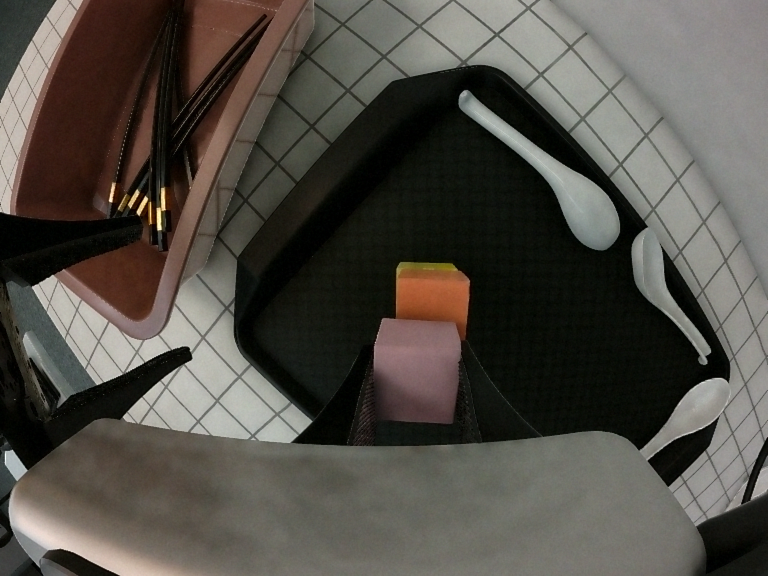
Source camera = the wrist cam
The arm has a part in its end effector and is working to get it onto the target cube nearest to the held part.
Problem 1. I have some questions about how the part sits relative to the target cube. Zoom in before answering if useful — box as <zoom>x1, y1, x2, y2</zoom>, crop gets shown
<zoom>300, 230, 520, 450</zoom>
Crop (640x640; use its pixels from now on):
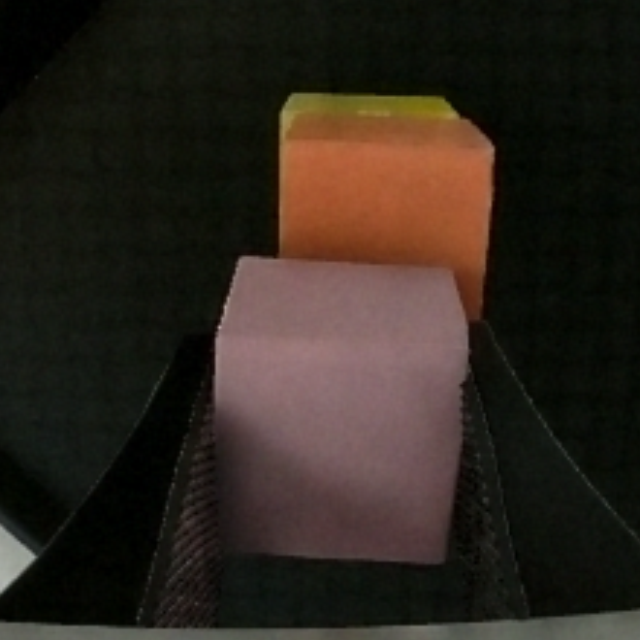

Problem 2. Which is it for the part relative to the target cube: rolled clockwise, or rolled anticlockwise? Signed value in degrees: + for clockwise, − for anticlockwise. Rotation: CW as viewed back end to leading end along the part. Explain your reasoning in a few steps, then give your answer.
Across its leading end, its midline runs from (234, 352) to (442, 364)
Matched to the target cube, that would run from (234, 355) to (442, 361)
So it's rolled about 2° clockwise
=> 2

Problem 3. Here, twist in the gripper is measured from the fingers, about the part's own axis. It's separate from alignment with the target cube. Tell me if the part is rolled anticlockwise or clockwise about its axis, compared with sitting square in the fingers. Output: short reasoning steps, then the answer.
Across its leading end, its midline runs from (234, 352) to (442, 364)
Square in the fingers, that would run from (235, 362) to (442, 354)
So it's rolled about 6° clockwise
=> clockwise

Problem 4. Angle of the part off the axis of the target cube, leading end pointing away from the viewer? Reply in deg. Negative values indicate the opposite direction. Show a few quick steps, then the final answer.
Leading end at (338, 359)
30 mm back along its center line: (336, 444)
If it were straight, that would be at (334, 431)
The difference has a component of 13.5 px away from the viewer
At about 6.57 px/mm, that's 13.5 / 6.57 = 2.1 mm
Its back end leans asin(2.1 / 30) = 4° that way, so its leading end points toward the viewer
=> -4

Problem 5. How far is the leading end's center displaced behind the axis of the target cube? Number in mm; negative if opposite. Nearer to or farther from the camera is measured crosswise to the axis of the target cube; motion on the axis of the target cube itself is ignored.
17.9

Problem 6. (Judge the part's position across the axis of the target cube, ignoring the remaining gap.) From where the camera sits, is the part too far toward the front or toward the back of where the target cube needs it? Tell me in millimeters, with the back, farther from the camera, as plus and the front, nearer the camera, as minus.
+17.9 mm

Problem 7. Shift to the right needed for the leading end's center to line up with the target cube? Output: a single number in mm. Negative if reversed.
7.7

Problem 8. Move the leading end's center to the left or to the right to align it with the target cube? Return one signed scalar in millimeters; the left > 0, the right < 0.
-7.7

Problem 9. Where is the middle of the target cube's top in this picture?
(384, 247)

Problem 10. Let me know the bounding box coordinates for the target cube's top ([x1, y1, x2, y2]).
[277, 138, 495, 350]

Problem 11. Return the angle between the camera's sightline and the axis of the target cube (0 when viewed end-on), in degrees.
14

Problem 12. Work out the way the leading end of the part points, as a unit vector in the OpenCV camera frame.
[0.09, -0.23, 0.97]

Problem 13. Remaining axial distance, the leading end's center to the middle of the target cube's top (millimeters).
Hard to tell from nearly end-on: probably 0 to 15 mm. A look from the side would settle it.

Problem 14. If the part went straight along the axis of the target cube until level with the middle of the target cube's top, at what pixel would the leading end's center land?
(339, 351)

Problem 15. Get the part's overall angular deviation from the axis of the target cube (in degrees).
4
